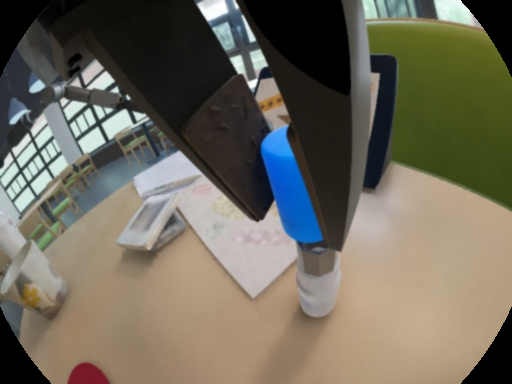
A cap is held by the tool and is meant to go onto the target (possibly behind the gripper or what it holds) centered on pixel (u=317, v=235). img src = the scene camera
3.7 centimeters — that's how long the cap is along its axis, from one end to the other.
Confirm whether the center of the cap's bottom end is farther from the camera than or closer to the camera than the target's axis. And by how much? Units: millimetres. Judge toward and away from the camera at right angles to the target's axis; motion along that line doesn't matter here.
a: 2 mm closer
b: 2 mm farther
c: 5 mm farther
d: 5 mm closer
c
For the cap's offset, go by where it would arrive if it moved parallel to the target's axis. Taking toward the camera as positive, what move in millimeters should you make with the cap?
5 mm
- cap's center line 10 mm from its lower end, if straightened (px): (308,200)
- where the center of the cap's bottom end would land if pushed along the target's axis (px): (310,226)
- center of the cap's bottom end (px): (310,218)
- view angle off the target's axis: 39°
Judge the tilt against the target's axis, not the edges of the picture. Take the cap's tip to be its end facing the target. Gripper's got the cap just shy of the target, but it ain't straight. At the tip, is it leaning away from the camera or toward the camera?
Away
